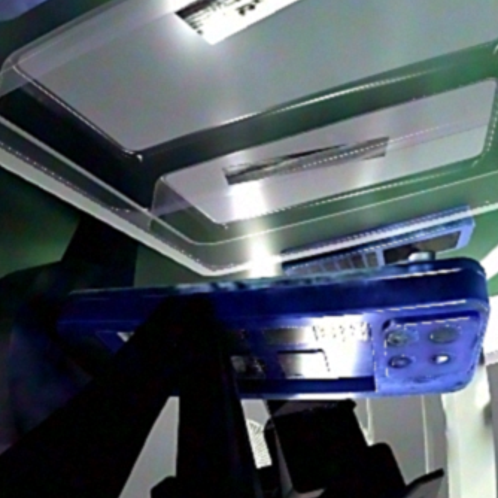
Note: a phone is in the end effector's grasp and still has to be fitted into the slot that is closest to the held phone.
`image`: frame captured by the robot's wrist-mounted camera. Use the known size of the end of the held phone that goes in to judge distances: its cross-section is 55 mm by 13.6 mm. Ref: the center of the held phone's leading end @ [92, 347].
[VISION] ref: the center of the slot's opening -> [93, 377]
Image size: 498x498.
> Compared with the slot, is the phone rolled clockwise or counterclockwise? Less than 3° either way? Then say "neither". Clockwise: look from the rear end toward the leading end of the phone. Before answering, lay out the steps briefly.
Across its leading end, its midline runs from [86, 363] to [97, 331]
Matched to the slot, that would run from [86, 362] to [97, 332]
So it's rolled about 2° counterclockwise
Answer: neither
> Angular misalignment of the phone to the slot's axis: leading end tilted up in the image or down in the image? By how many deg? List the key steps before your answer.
Leading end at [92, 347]
50 mm back along its center line: [222, 347]
If it were straight, that would be at [223, 329]
The difference has a component of 17.6 px down in the image
At about 3.14 px/mm, that's 17.6 / 3.14 = 5.6 mm
Its rear end leans asin(5.6 / 50) = 6° that way, so its leading end points up in the image
Answer: Up, 6°
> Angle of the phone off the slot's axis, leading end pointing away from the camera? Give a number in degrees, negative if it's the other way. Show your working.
If it were straight, the phone would be seen about 57° from end-on
It's seen about 55° from end-on
Its rear end leans 57 - 55 = 2° toward the camera, so its leading end points away from the camera
Answer: 2
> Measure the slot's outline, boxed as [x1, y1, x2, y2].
[42, 317, 132, 427]
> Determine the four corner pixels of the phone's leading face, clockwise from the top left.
[63, 295], [126, 361], [117, 390], [50, 328]
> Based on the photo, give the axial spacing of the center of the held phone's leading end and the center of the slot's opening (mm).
2.3 mm
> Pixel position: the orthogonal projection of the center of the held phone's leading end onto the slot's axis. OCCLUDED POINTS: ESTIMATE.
[98, 377]
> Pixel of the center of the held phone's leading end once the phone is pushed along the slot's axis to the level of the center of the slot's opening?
[87, 347]
